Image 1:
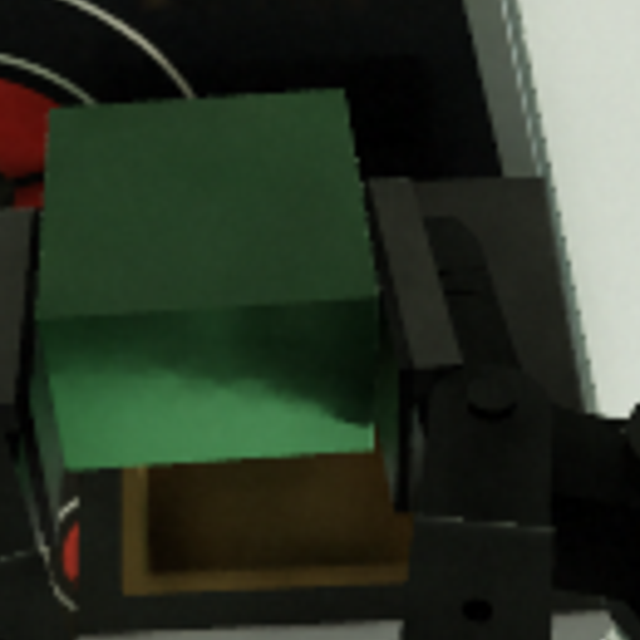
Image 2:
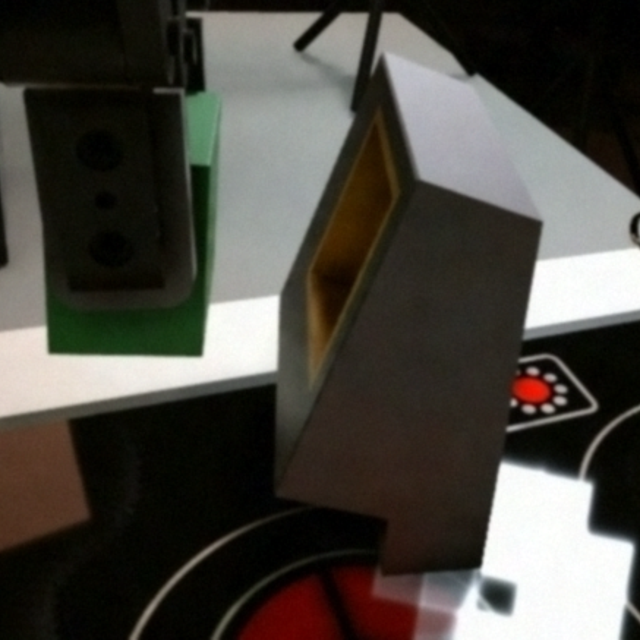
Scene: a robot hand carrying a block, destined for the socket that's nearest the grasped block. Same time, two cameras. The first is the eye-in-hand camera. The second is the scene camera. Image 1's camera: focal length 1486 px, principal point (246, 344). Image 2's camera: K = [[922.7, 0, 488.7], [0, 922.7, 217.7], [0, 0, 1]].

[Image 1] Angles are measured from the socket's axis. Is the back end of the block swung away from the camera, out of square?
Yes
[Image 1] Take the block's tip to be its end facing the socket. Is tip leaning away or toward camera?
toward
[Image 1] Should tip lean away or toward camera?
away
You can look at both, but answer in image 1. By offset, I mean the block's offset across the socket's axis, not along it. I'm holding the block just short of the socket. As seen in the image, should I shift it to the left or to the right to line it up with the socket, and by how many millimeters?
To the right, 8.6 mm
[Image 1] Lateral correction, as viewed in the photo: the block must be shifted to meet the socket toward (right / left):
Right
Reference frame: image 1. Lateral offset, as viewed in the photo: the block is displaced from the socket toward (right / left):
Left
